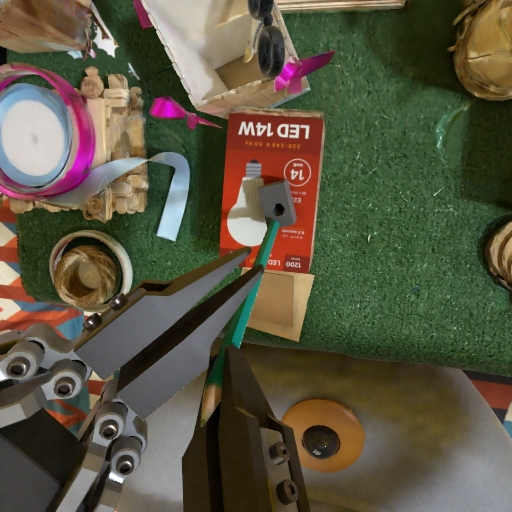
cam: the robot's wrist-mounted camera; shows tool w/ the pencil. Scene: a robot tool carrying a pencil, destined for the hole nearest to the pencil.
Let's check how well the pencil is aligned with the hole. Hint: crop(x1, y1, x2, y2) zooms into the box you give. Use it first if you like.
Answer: crop(240, 180, 340, 280)
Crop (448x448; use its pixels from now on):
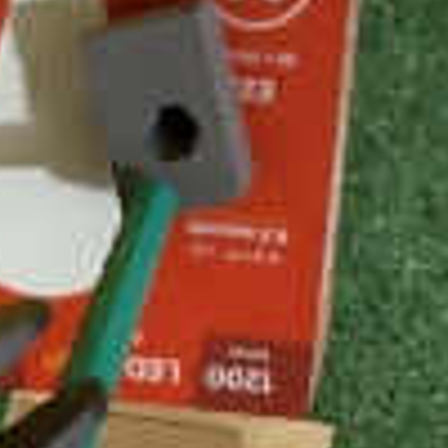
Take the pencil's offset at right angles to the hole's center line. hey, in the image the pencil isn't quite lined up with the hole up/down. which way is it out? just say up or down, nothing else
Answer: down
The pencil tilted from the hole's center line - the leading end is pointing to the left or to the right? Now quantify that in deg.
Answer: 0°
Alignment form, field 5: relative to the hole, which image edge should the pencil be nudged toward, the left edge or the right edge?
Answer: Right edge
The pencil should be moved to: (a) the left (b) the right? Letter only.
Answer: b
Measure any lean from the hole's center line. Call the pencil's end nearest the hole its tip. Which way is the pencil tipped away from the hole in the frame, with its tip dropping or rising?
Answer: rising
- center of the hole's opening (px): (170, 133)
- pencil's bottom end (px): (153, 200)
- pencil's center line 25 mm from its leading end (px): (131, 261)
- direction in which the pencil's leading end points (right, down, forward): [0.17, -0.42, 0.89]
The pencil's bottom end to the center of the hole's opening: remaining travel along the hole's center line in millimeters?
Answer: Unclear from nearly end-on: probably 0 to 24 mm. A look from the side would help.
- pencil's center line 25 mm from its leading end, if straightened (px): (130, 231)
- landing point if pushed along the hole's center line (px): (160, 192)
